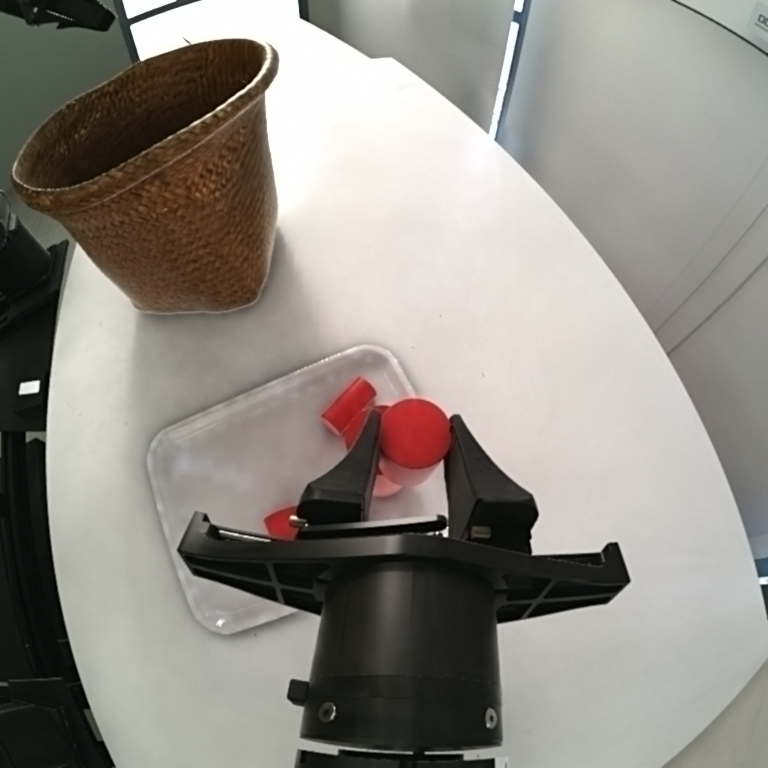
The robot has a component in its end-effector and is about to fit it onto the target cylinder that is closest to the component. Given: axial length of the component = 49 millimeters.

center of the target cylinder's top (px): (382, 439)
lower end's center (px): (407, 457)
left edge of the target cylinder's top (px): (345, 432)
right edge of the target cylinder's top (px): (419, 445)
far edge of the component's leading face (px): (411, 429)
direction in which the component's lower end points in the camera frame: [-0.02, 0.42, 0.91]
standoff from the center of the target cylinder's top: 4.5 mm
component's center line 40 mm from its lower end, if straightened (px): (413, 437)
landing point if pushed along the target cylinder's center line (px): (407, 459)

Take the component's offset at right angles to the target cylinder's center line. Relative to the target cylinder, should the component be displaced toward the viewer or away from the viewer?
Away from the viewer

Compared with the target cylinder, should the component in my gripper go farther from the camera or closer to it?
It should go farther from the camera.

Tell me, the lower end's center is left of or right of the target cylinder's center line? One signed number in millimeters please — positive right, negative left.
+16.8
